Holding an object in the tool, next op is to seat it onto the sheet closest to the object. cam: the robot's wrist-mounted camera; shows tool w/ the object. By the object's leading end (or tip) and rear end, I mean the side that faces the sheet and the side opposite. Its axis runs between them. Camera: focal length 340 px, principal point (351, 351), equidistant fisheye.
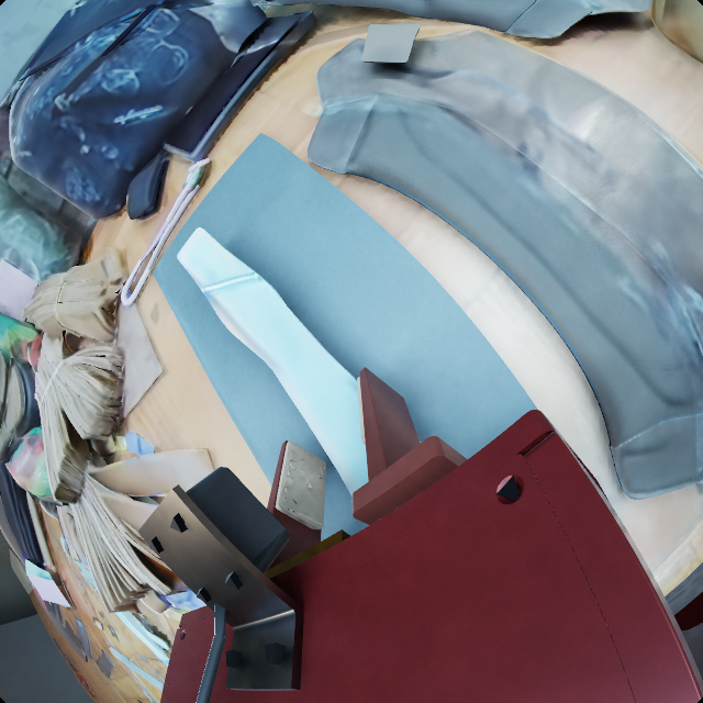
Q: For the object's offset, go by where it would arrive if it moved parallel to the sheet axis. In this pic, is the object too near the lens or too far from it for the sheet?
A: Too far
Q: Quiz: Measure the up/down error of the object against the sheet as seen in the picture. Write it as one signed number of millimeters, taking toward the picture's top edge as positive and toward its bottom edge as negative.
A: +16.3 mm
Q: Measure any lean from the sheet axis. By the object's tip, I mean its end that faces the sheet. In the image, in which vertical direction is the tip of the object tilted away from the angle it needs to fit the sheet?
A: Up
